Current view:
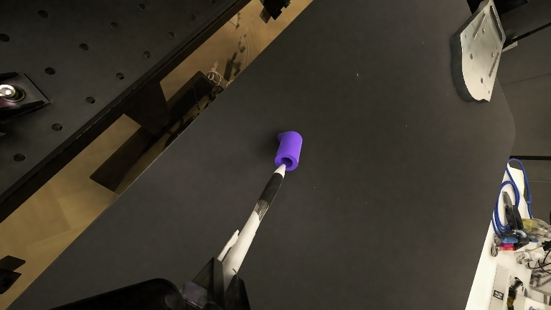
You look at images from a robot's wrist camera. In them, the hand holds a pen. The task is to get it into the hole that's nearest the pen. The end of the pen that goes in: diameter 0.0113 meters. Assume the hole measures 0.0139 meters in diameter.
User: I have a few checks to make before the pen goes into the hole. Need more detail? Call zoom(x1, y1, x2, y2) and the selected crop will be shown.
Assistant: zoom(230, 120, 330, 220)
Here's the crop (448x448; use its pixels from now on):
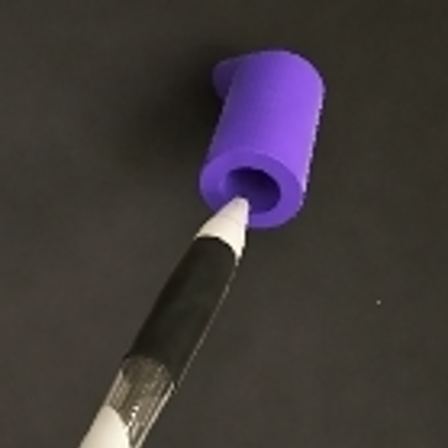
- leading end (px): (240, 203)
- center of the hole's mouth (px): (250, 190)
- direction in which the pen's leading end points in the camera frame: [0.34, -0.53, 0.77]

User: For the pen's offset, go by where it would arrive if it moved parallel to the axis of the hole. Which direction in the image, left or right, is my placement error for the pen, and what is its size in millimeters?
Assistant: Left, 1.3 mm

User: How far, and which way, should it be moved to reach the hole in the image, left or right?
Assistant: 1.3 mm right
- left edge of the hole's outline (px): (220, 182)

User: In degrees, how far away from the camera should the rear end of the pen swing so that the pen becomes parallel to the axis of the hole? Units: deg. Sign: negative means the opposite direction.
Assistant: 4

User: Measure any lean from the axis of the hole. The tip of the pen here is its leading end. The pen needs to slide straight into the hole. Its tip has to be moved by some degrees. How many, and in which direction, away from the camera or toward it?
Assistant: 4 degrees, toward the camera.
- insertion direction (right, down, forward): [0.22, -0.63, 0.74]
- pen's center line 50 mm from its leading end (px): (154, 363)

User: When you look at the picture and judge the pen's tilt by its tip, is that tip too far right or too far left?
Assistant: The tip is too far right.

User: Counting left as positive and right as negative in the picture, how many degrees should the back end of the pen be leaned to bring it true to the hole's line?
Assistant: -8°
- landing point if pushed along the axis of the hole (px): (242, 196)
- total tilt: 9°
